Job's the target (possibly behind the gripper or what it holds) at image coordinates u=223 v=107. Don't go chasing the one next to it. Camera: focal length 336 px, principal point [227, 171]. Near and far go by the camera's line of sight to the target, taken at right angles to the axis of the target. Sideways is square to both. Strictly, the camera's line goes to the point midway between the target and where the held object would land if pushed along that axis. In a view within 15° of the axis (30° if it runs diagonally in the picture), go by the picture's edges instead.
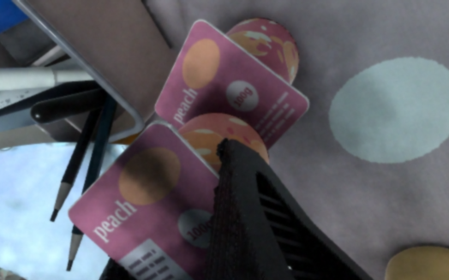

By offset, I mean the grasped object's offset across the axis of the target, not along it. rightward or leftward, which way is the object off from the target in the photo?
rightward

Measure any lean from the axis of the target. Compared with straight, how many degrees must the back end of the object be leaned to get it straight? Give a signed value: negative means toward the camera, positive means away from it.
+14°

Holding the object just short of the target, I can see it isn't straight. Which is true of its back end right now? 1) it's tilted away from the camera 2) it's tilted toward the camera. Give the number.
2

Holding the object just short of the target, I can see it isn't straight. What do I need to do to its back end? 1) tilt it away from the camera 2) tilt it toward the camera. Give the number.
1

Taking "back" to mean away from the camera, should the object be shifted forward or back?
forward

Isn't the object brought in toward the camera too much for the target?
No
